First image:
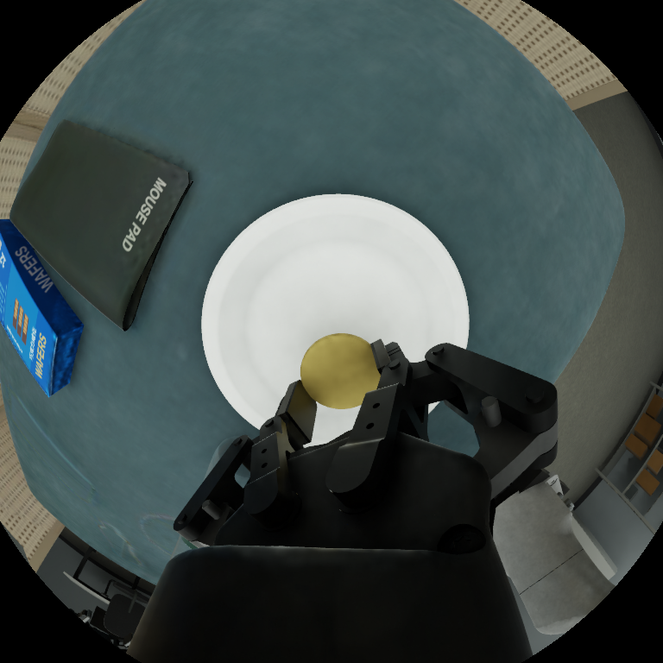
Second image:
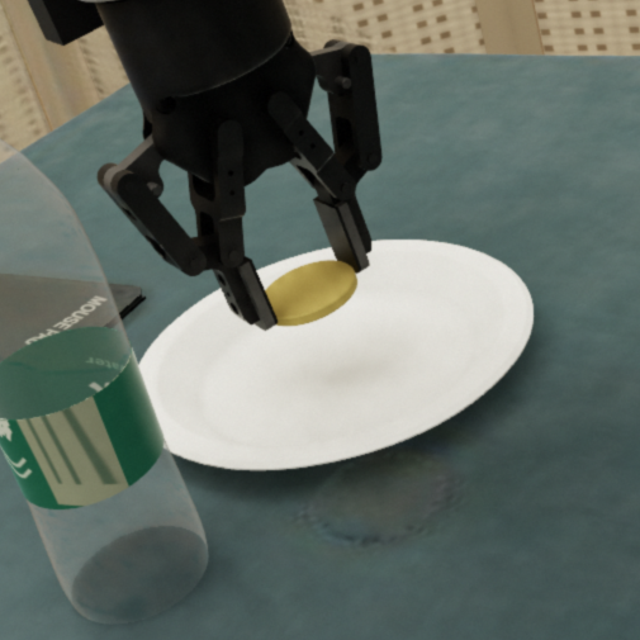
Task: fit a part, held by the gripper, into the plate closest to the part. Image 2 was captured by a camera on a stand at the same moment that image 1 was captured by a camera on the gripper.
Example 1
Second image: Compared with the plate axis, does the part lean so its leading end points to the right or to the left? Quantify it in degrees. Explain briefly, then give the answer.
Leading end at (310, 297)
10 mm back along its center line: (303, 280)
If it were straight, that would be at (305, 279)
The difference has a component of 2.1 px to the left
At about 2.09 px/mm, that's 2.1 / 2.09 = 1.0 mm
Its tail end leans asin(1.0 / 10) = 6° that way, so its leading end points to the right
Answer: 6 deg right
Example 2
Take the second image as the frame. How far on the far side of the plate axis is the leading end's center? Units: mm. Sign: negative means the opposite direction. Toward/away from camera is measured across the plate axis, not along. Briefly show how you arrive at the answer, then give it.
The second image: leading end at (310, 297), plate at (327, 337)
The first image: leading end at (341, 371), plate at (340, 342)
Let g be the gap along the axis, d the offset away from the second image's camera, and s the offset to the right in the second image
s ≈ -2.9 mm
In the second image it looks 20.6 mm out along the axis: 0.87 g + 0.5 d = 20.6
In the first image it looks 16.6 mm out along the axis: 0.34 g - 0.93 d + 0.13 s = 16.6
Solving: g = 28.2 mm, d = -7.9 mm
Answer: -7.9
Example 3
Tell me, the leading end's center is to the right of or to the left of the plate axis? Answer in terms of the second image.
left
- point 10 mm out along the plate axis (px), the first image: (342, 347)
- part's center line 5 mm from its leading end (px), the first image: (341, 374)
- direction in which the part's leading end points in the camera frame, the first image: [0.05, -0.30, 0.95]
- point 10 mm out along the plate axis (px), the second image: (322, 320)
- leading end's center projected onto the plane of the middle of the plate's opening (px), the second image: (324, 346)
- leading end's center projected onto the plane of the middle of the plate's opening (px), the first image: (338, 354)
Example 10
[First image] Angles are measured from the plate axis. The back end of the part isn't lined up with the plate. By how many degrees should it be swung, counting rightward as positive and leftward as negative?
+6°
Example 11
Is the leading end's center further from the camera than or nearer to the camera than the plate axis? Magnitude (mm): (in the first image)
7.6 mm further
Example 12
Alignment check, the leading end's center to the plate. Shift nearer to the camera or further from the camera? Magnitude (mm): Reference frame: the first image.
7.6 mm nearer
